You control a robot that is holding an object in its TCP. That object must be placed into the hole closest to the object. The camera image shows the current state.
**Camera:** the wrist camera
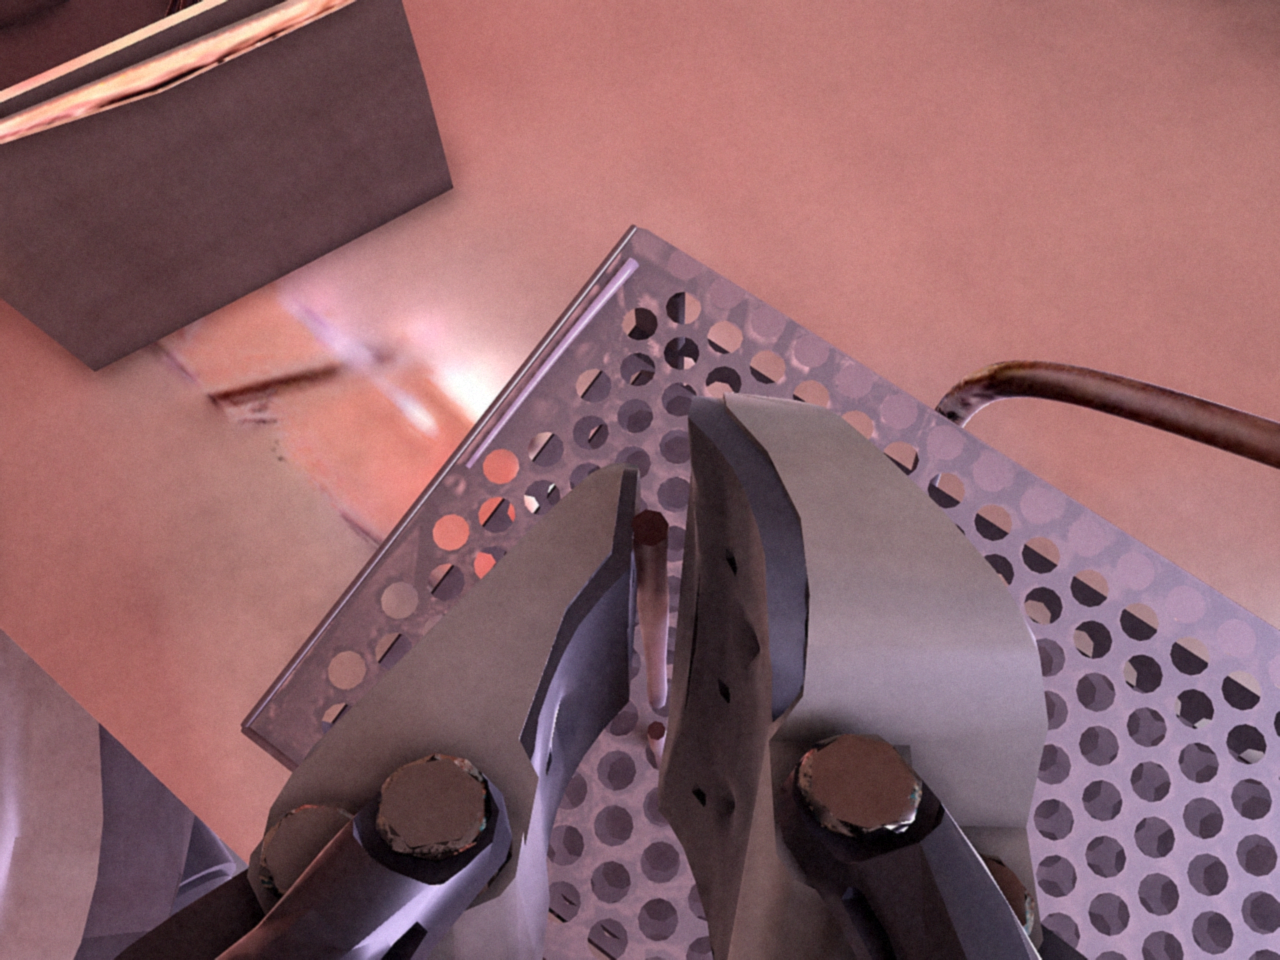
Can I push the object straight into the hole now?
No. Tilt the object's rear end 3° toward the bottom of the picture, pivoting on its bottom. Move the object 1.7 mm right and 2.4 mm toward the top of the picture. Then push it straight in.

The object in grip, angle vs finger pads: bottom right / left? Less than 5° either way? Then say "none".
none

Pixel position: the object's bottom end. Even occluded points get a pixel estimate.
[657, 700]

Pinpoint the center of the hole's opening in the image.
[667, 698]

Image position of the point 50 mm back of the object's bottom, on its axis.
[655, 654]

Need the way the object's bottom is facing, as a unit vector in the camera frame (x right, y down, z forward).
[0.02, 0.31, 0.95]

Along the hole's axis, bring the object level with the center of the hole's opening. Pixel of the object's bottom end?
[659, 709]
